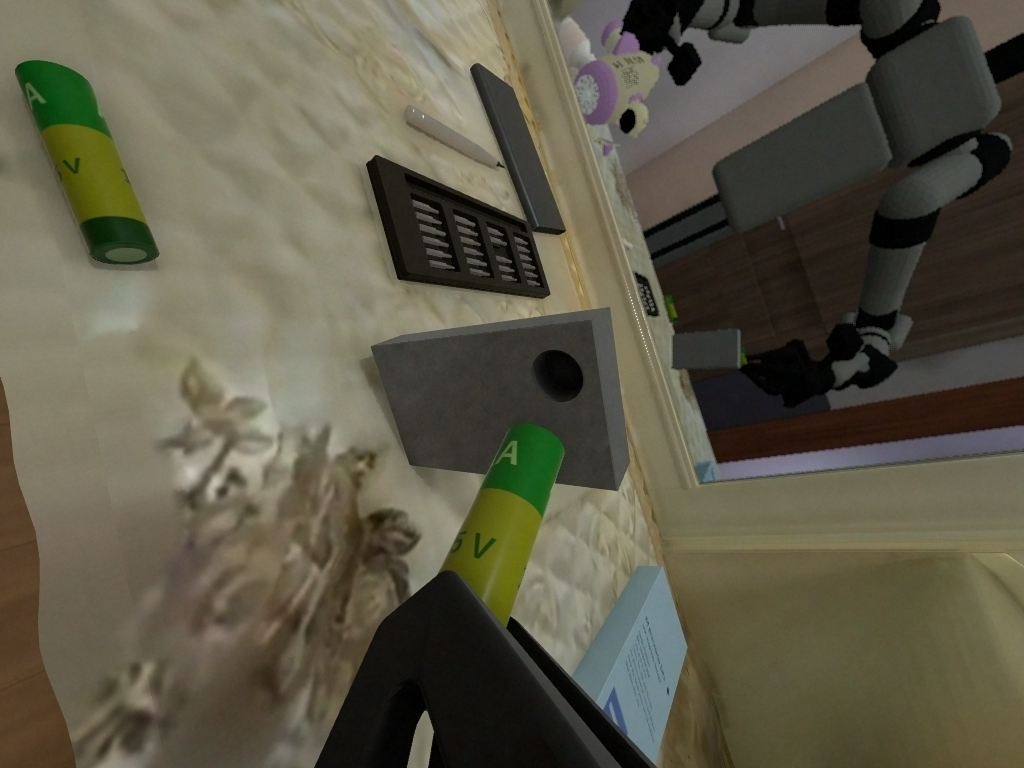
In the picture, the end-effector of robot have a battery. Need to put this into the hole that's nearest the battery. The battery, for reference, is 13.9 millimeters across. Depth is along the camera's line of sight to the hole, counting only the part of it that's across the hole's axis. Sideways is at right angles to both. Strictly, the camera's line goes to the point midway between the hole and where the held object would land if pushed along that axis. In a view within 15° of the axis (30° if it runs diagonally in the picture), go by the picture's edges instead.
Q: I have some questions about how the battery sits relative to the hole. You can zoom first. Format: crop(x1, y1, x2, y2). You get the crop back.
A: crop(320, 270, 700, 650)
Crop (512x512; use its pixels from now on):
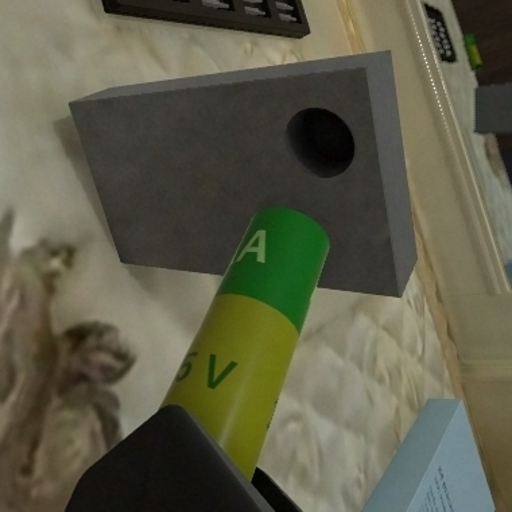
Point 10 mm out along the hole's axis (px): [300, 160]
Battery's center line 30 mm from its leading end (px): [221, 400]
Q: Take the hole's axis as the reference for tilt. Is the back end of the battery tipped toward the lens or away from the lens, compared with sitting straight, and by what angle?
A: Away from the lens, 12°
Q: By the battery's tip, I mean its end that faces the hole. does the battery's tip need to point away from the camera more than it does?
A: yes
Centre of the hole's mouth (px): [318, 143]
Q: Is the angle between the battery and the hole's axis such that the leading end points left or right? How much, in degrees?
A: Left, 16°
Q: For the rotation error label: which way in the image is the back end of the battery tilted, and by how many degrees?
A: Right, 16°
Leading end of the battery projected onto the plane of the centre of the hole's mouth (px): [349, 164]
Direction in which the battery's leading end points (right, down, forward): [0.36, -0.66, 0.67]
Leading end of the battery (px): [292, 229]
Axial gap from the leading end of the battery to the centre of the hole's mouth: 29.8 mm
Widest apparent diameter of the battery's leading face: 82 px
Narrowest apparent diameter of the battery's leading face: 48 px
